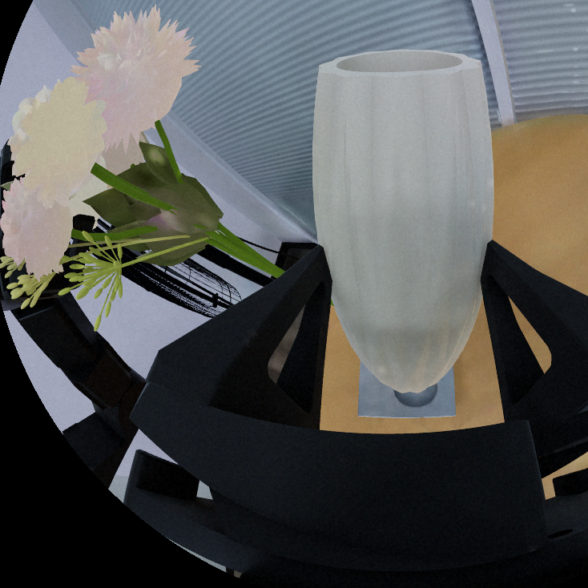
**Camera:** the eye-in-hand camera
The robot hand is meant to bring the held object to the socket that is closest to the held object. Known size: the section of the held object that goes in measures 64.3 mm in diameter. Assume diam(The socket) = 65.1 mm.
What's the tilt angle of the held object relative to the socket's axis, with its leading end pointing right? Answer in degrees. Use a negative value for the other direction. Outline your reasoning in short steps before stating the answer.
Leading end at (409, 365)
50 mm back along its center line: (408, 340)
If it were straight, that would be at (408, 353)
The difference has a component of 0.5 px right
At about 1.53 px/mm, that's 0.5 / 1.53 = 0.3 mm
Its rear end leans asin(0.3 / 50) = 0° that way
Answer: 0

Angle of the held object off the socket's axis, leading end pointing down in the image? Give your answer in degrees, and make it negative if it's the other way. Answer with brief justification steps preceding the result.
Leading end at (409, 365)
50 mm back along its center line: (408, 340)
If it were straight, that would be at (408, 353)
The difference has a component of 13.4 px up in the image
At about 1.43 px/mm, that's 13.4 / 1.43 = 9.4 mm
Its rear end leans asin(9.4 / 50) = 11° that way, so its leading end points down in the image
Answer: 11
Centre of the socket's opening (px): (415, 384)
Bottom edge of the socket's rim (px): (415, 407)
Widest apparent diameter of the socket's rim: 48 px
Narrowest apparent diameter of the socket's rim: 44 px
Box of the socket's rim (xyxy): [391, 362, 439, 407]
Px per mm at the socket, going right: 0.7

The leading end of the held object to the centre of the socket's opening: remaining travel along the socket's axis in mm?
Hard to tell when looking along the axis: probably 157 to 201 mm. A look from the side would settle it.
